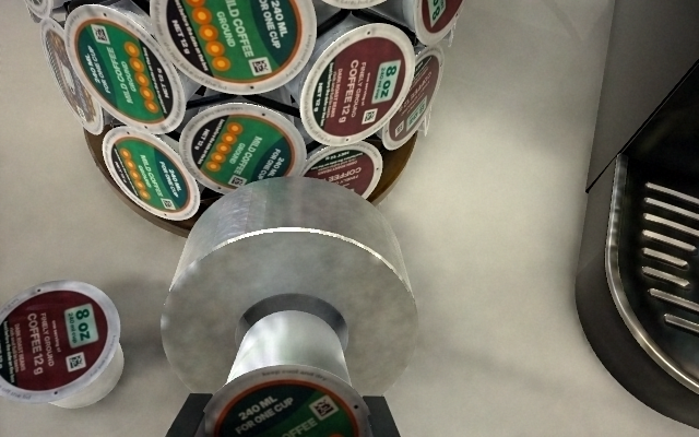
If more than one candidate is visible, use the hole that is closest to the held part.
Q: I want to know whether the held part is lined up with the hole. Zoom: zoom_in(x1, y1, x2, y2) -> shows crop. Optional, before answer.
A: zoom_in(210, 227, 420, 437)
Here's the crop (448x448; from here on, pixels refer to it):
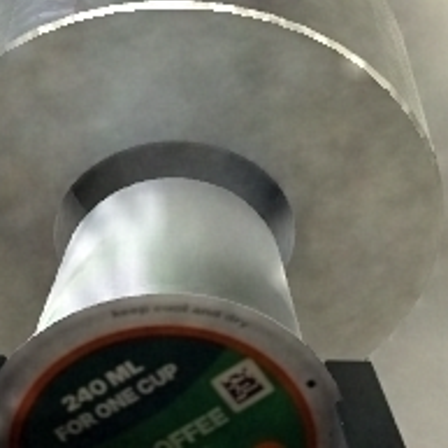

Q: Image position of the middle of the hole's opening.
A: [175, 237]

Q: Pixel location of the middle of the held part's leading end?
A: [173, 267]

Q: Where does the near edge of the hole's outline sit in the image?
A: [178, 140]

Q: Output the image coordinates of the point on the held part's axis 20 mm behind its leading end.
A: [169, 341]

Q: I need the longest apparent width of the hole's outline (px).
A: 241 px

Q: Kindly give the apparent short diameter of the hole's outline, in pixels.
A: 184 px

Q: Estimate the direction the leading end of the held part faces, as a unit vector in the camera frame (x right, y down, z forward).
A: [-0.07, -0.34, 0.94]

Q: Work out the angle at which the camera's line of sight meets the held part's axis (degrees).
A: 33°

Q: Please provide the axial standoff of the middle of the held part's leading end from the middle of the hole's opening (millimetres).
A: 6 mm

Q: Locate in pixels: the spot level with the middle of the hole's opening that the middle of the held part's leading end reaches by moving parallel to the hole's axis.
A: [174, 241]

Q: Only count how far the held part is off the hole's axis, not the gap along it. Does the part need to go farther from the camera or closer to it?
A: Closer to the camera, by 1 mm.

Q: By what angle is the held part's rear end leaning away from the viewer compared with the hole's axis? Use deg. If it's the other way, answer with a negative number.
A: -10

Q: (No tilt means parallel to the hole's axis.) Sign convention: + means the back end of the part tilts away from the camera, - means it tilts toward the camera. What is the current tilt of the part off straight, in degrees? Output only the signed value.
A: -10
